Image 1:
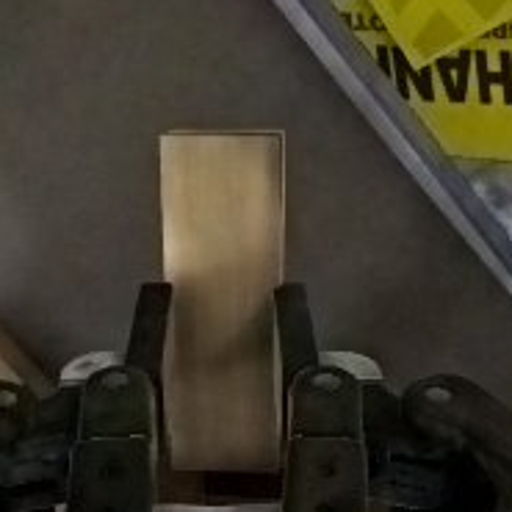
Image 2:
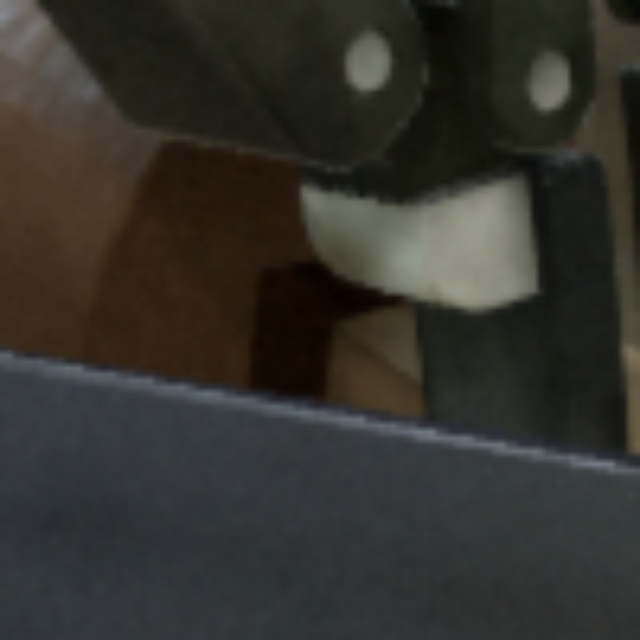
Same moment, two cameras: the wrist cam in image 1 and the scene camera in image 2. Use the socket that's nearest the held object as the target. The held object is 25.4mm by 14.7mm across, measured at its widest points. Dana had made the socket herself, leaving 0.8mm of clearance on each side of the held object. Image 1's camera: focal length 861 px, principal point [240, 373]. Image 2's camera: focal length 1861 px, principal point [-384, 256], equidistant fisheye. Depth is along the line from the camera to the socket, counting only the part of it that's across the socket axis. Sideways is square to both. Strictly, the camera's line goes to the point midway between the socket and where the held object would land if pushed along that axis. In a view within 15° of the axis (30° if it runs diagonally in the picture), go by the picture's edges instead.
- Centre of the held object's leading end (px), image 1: [227, 459]
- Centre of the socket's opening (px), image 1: [253, 481]
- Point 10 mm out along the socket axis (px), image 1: [254, 442]
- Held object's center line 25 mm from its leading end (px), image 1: [226, 361]
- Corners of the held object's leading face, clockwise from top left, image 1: [180, 445], [281, 448], [278, 474], [171, 470]
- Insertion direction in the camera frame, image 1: [0.00, 0.94, 0.34]
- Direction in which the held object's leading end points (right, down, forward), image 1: [0.01, 0.94, 0.33]
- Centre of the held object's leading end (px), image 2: [416, 356]
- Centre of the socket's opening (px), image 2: [353, 321]
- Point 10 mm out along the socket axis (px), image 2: [410, 358]
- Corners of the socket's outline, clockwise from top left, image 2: [259, 270], [456, 231], [437, 366], [244, 412]
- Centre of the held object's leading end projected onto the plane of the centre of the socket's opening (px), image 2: [397, 344]
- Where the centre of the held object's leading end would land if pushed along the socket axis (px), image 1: [227, 471]

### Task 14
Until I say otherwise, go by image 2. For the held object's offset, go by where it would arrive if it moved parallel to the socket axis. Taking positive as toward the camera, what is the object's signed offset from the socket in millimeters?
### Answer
-8 mm

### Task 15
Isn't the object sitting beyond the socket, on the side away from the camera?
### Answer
Yes

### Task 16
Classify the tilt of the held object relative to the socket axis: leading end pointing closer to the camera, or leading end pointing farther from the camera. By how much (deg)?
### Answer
1° closer

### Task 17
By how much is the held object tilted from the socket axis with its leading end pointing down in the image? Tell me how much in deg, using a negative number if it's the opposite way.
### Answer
0

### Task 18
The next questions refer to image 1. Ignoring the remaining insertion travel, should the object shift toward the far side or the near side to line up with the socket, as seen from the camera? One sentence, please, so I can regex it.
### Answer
It should shift toward the near side.

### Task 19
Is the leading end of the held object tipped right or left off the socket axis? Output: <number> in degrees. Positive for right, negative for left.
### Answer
1
